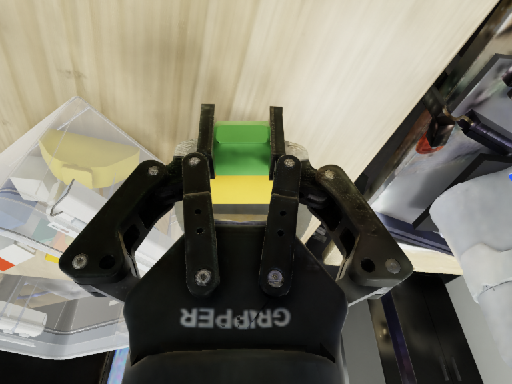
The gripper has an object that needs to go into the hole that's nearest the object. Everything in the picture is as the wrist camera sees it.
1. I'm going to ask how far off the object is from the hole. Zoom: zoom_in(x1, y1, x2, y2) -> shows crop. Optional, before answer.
zoom_in(160, 90, 310, 240)
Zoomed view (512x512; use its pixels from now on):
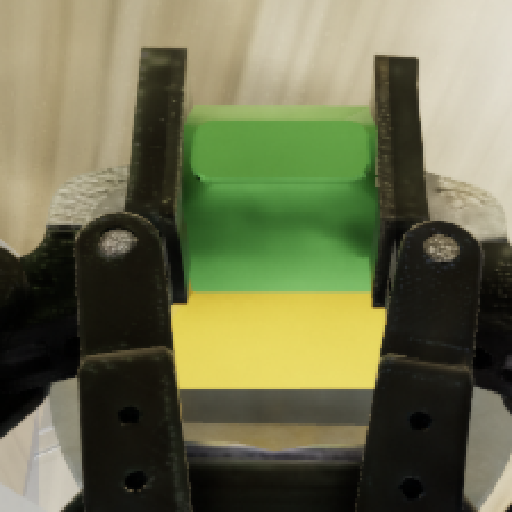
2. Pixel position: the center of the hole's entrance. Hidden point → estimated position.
(288, 357)
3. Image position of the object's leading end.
(287, 321)
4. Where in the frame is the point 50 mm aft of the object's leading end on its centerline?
(282, 210)
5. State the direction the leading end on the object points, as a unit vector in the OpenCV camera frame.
[-0.02, 0.37, 0.93]
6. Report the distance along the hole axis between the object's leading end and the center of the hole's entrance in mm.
14.8 mm
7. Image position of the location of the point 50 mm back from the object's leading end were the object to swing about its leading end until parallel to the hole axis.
(285, 211)
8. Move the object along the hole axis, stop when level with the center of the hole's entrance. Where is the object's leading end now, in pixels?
(287, 345)
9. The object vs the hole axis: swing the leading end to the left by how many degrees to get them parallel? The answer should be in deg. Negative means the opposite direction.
1
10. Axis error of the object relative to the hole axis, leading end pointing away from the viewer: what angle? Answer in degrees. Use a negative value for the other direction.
0
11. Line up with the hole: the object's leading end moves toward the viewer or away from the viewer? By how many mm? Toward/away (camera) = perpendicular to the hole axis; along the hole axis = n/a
toward, 2.9 mm
